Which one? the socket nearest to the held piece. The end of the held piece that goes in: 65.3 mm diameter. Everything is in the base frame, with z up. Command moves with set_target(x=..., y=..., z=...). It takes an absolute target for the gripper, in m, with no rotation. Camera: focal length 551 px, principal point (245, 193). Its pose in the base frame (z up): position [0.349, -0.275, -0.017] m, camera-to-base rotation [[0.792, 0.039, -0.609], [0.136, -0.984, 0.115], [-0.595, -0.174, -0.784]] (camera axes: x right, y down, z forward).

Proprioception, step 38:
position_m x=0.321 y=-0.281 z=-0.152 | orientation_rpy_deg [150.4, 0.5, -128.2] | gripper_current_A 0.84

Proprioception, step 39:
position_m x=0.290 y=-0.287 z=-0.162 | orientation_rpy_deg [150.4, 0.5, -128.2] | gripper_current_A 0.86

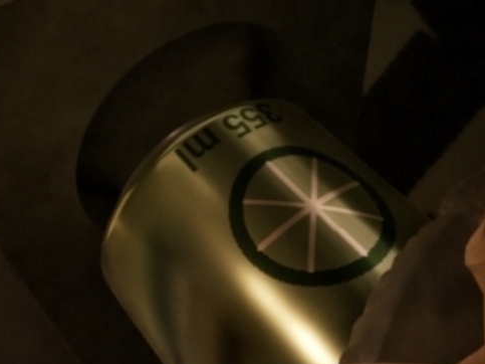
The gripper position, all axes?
x=0.290 y=-0.287 z=-0.162
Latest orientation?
[150.4, 0.5, -128.2]
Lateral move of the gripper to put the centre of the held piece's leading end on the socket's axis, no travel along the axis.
set_target(x=0.296, y=-0.280, z=-0.161)
